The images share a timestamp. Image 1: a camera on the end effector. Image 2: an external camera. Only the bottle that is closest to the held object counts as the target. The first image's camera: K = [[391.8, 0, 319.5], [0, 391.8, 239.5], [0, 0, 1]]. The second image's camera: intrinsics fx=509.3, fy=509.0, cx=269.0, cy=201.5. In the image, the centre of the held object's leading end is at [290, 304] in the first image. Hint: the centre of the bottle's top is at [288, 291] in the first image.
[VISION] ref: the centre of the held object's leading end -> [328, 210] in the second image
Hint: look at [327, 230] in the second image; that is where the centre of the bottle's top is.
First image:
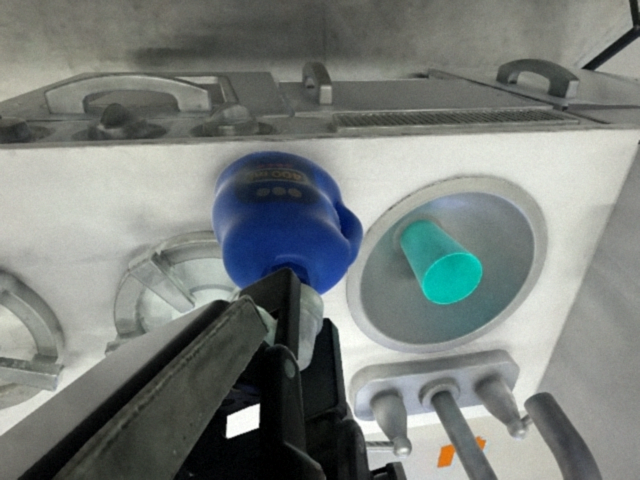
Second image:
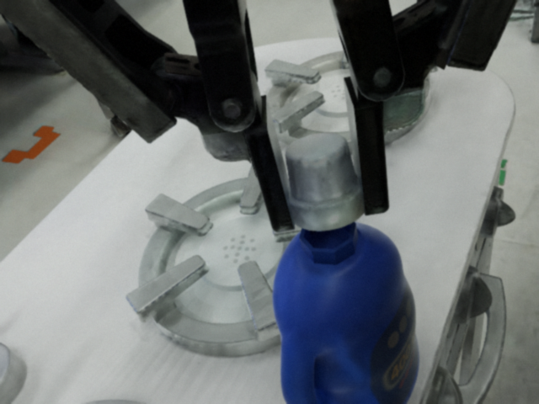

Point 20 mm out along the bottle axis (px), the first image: [293, 326]
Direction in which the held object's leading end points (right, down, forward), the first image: [0.05, -0.60, 0.80]
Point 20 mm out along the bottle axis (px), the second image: [318, 187]
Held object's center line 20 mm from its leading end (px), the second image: [317, 155]
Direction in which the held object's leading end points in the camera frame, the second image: [0.23, 0.85, 0.48]
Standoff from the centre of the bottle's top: 10.2 mm
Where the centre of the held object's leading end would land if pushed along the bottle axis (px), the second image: [333, 231]
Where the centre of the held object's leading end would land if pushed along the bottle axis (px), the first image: [288, 287]
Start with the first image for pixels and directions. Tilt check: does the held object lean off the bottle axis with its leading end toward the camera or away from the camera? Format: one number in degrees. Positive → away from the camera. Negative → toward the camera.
-6
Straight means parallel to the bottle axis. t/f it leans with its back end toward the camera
false
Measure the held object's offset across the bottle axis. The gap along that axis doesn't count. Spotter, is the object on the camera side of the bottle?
Yes
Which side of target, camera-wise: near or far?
Near.
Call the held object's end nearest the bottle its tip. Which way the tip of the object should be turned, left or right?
It should be turned to the left.
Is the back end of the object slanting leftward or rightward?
It slants leftward.
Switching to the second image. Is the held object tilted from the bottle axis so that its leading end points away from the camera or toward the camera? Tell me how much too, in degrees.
Toward, 14°
